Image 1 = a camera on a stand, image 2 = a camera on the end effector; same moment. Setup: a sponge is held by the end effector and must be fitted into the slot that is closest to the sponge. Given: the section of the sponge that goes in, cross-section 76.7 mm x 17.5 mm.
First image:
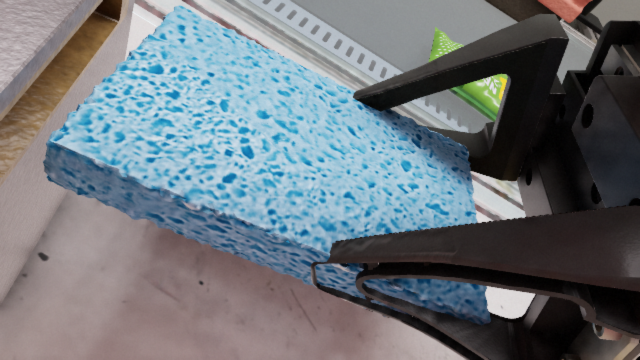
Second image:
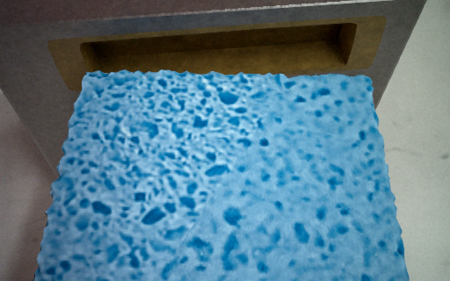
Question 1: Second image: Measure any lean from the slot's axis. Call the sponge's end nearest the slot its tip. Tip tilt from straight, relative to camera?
2° away from the camera.
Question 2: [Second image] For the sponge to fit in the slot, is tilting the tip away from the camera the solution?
No
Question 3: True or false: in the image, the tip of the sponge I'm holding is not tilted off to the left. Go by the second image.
True
